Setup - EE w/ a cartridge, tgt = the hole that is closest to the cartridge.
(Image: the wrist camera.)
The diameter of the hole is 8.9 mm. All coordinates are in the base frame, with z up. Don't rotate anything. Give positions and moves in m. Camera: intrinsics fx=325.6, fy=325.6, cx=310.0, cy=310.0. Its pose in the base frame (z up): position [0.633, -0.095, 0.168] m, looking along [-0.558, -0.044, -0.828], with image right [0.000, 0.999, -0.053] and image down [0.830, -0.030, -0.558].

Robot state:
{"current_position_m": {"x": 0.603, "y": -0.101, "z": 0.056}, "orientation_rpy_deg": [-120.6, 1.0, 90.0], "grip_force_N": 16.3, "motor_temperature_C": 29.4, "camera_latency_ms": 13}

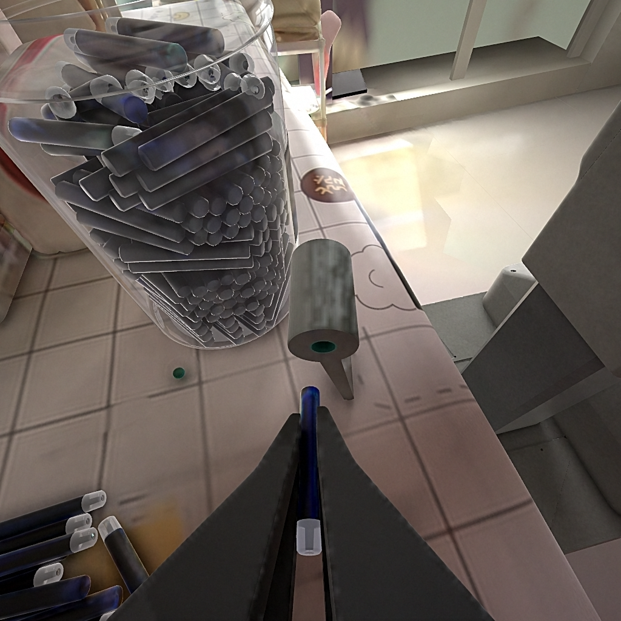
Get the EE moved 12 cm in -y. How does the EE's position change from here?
{"x": 0.000, "y": -0.120, "z": 0.000}
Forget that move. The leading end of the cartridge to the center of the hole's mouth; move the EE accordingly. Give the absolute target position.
{"x": 0.591, "y": -0.095, "z": 0.069}
